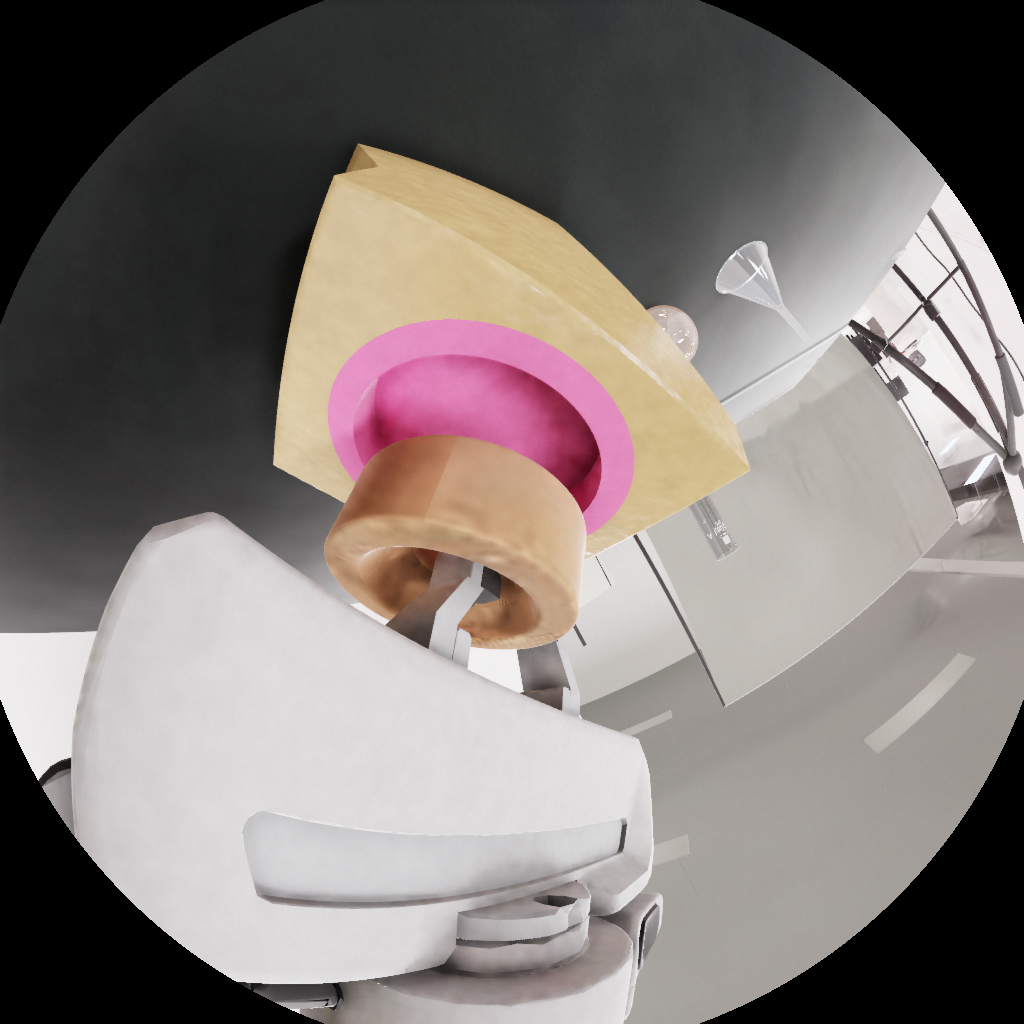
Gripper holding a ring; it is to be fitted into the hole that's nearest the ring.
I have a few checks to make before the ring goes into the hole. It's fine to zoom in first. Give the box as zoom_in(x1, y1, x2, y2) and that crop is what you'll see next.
zoom_in(100, 290, 600, 790)
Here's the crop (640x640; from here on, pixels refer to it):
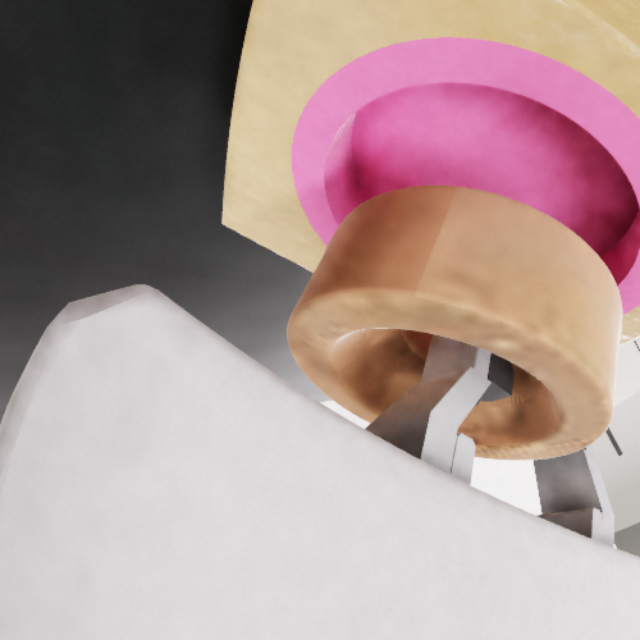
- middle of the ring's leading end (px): (471, 300)
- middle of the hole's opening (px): (474, 227)
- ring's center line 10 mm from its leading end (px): (461, 331)
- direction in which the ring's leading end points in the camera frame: [0.17, -0.76, 0.63]
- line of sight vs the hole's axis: 49 degrees
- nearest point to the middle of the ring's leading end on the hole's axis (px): (461, 265)
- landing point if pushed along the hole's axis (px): (482, 263)
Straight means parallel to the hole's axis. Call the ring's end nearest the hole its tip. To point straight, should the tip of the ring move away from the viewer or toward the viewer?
toward
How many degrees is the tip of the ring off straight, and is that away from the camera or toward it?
3°, away from the camera
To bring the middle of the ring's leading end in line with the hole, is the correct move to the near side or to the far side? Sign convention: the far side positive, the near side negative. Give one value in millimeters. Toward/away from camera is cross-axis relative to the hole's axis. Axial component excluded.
-13.8
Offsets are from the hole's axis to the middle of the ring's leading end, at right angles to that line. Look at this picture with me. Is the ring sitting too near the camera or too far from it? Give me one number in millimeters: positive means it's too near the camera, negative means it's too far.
-13.8 mm
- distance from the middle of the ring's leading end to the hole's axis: 14.7 mm
